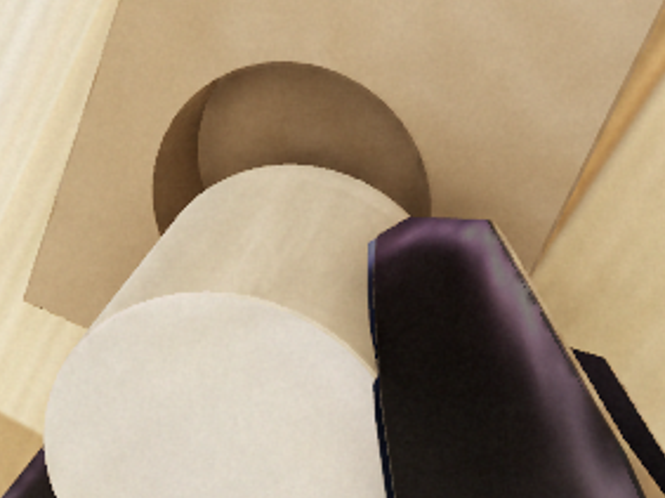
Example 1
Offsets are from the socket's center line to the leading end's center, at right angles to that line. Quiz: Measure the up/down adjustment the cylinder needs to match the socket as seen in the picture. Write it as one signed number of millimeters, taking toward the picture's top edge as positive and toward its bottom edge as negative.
+5.5 mm
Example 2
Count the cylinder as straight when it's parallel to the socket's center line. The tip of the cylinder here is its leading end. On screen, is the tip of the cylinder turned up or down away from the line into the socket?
up
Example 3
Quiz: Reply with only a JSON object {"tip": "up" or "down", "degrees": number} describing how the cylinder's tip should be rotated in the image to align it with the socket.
{"tip": "down", "degrees": 2.8}
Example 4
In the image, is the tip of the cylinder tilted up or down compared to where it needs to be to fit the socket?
up
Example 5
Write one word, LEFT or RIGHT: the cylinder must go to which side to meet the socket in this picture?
LEFT
